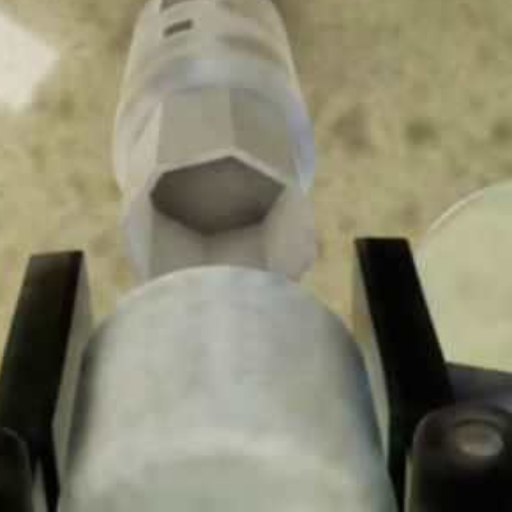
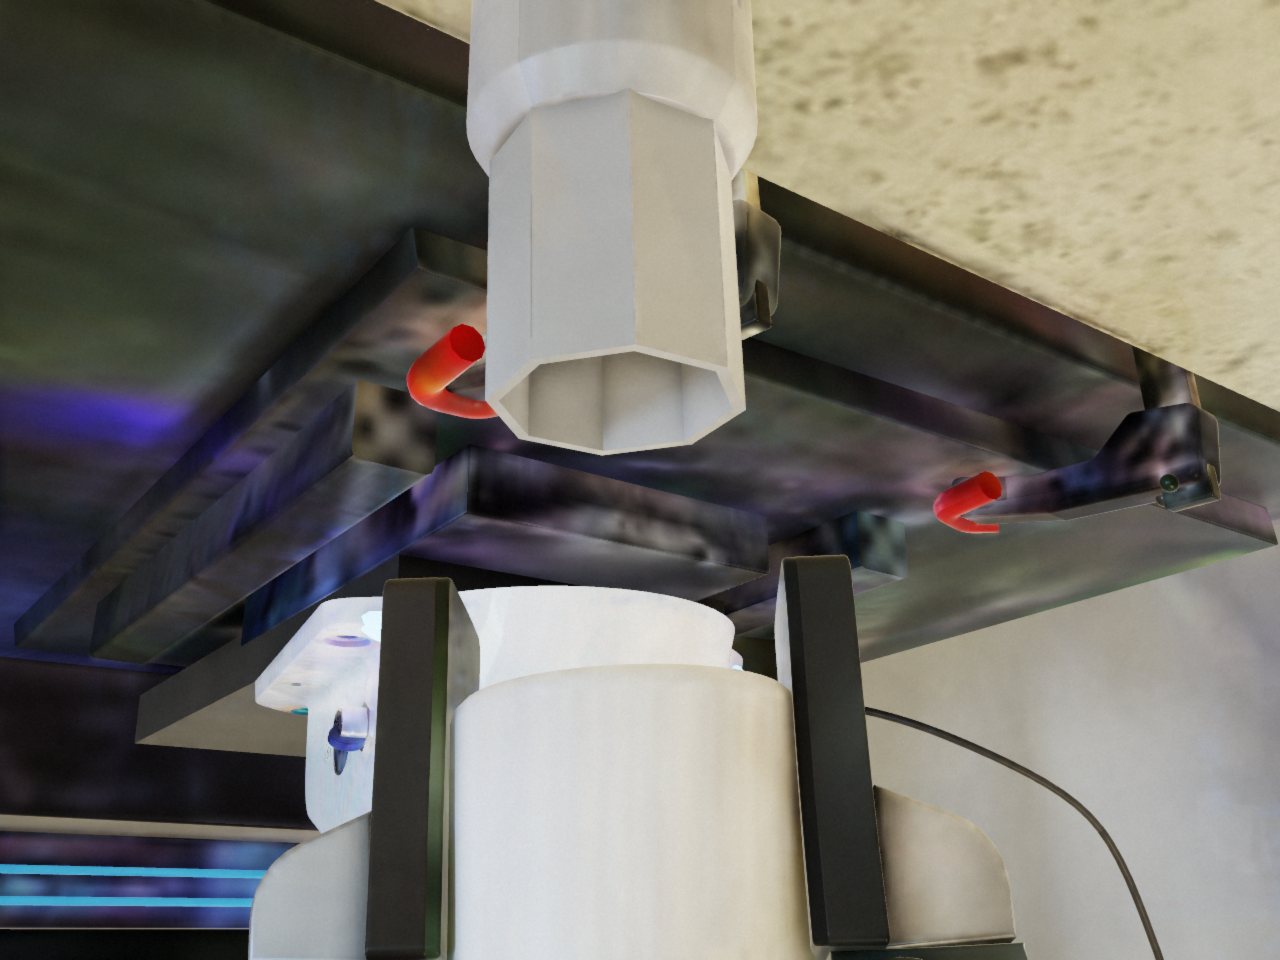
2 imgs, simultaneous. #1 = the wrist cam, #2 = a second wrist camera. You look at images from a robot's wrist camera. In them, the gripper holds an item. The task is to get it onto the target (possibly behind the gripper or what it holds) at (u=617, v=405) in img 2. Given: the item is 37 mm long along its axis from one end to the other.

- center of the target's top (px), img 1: [218, 240]
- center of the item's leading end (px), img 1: [222, 385]
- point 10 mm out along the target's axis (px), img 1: [219, 269]
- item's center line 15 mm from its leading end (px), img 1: [222, 457]
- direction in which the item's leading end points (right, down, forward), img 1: [0.02, -0.34, 0.94]
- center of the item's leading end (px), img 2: [625, 700]
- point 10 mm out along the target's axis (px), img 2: [619, 486]
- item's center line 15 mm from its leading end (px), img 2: [631, 851]
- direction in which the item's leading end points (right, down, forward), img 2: [-0.05, -0.92, 0.38]
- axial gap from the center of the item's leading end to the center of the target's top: 35 mm
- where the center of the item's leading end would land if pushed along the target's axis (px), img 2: [617, 390]
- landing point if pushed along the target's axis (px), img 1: [217, 264]
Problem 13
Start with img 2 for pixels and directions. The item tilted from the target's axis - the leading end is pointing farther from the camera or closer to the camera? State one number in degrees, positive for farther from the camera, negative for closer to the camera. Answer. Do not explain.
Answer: +1
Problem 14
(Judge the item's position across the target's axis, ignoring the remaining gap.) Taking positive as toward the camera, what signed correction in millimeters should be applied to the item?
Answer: -4 mm
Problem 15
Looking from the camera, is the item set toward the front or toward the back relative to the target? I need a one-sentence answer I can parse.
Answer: It is set toward the front.
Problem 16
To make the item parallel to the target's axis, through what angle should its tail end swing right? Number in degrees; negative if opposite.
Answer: -1
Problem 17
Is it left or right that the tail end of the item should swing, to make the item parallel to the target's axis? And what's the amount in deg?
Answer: 1° left
